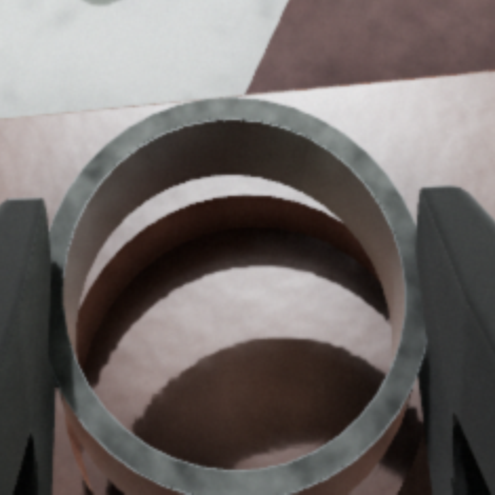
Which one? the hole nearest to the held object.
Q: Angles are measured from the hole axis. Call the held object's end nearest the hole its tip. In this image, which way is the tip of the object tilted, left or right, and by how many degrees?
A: Left, 5 degrees
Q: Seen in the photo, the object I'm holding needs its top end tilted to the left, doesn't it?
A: Yes
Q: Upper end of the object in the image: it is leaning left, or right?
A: right
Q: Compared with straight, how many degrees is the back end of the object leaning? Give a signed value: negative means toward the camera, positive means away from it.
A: -5°
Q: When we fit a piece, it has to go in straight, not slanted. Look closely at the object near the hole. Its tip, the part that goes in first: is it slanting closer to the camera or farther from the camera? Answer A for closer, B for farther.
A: B
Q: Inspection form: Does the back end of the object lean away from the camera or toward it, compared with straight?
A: The back end leans 5° toward the camera.
